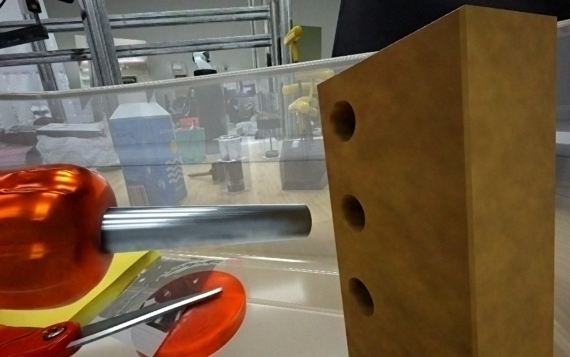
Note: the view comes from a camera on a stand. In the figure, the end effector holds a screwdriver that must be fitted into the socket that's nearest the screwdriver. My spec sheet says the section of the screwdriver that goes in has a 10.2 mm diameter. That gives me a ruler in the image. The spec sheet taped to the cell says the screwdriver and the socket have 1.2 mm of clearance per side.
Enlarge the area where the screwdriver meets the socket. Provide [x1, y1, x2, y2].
[200, 100, 430, 330]
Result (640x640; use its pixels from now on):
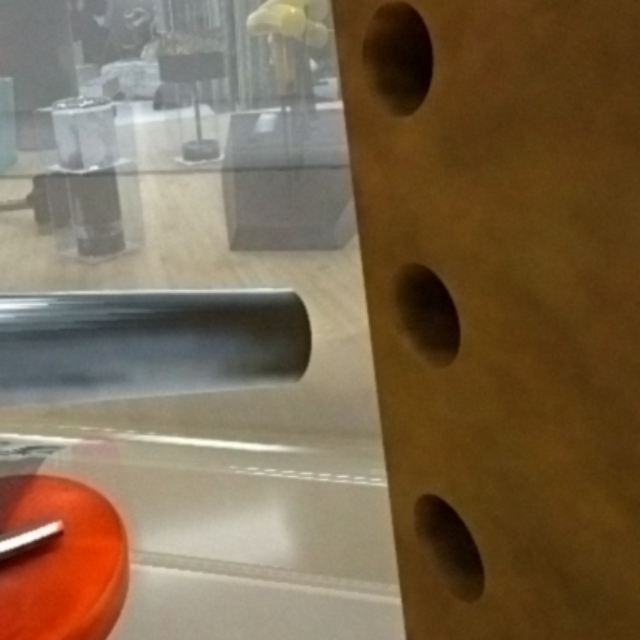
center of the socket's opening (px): [422, 316]
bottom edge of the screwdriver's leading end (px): [297, 385]
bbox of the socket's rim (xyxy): [389, 262, 460, 370]
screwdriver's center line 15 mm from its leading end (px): [152, 342]
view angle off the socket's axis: 55.3°
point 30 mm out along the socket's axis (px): [178, 387]
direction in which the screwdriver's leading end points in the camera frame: [0.93, 0.02, 0.36]
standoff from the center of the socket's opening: 17 mm
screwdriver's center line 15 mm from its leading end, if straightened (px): [156, 373]
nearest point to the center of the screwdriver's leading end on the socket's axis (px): [293, 353]
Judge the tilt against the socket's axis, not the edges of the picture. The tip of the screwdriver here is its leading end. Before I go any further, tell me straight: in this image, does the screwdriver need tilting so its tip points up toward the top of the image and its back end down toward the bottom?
Yes
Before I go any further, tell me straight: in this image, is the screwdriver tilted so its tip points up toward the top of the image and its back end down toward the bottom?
No
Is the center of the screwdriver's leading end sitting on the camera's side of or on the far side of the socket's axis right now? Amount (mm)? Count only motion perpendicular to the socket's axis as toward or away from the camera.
1 mm to the camera's side
